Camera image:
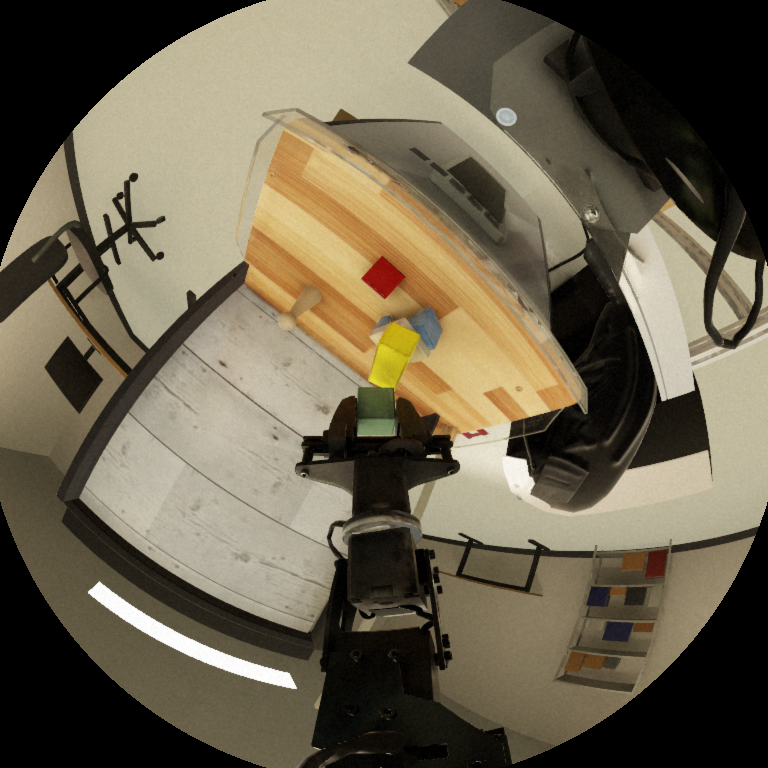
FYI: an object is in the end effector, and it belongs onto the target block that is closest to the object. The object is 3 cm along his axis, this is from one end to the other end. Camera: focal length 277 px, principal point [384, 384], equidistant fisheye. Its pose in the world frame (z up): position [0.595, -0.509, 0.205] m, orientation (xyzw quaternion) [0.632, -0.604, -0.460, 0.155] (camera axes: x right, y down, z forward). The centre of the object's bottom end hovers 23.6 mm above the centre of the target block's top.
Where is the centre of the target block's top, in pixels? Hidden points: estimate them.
[386, 371]
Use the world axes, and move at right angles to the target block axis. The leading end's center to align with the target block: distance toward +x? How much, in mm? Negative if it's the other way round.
+7.3
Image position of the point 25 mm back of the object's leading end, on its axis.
[375, 422]
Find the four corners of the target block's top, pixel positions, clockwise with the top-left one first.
[377, 343], [409, 358], [393, 394], [367, 381]
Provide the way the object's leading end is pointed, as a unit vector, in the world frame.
[0.04, 0.43, -0.90]
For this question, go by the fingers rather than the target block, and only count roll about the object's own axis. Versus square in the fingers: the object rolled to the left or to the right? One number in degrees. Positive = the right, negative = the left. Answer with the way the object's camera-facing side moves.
+1
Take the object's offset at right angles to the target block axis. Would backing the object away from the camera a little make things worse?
Yes
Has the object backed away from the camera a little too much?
Yes
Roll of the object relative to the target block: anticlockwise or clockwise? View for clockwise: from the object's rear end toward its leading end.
Anticlockwise
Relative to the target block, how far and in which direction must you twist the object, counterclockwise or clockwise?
Twist it 8° clockwise.
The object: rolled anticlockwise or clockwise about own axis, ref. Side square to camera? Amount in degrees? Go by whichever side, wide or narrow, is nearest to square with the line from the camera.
Clockwise, 3°
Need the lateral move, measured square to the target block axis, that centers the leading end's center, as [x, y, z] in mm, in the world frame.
[7.3, -1.3, 0.0]
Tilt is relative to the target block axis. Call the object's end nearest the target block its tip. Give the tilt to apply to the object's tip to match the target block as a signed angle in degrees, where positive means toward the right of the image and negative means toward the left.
+24°
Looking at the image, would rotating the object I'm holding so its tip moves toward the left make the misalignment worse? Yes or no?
Yes
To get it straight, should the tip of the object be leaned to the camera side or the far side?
Lean it 9° to the camera side.
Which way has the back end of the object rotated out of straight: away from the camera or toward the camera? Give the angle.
Toward the camera, 9°
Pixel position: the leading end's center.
[375, 396]
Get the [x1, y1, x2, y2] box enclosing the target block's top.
[367, 343, 409, 394]
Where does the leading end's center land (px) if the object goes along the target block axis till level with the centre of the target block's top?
[386, 376]
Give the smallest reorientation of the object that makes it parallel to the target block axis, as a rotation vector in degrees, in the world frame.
[-25, 2, 0]
